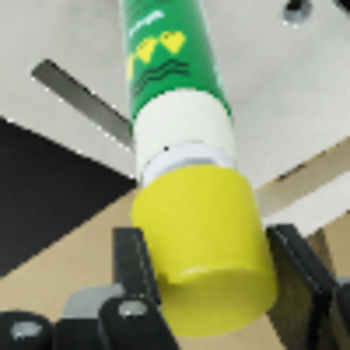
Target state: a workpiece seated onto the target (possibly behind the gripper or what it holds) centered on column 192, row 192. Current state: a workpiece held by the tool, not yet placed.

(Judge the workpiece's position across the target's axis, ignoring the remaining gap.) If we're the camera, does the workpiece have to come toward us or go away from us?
away from us

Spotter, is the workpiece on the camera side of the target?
Yes

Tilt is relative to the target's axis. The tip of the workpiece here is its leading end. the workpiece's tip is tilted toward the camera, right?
yes

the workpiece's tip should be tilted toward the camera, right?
no

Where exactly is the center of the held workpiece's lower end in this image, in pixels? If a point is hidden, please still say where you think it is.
(193, 206)

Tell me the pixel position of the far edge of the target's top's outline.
(196, 223)

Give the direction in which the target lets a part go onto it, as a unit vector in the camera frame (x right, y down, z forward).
[0.03, -0.64, 0.76]

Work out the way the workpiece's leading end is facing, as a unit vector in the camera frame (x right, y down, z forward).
[-0.04, -0.68, 0.73]

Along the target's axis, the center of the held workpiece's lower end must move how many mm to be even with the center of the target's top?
7 mm

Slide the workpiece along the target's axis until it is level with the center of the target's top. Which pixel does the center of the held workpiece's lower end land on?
(190, 186)

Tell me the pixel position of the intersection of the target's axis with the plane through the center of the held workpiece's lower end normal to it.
(194, 212)
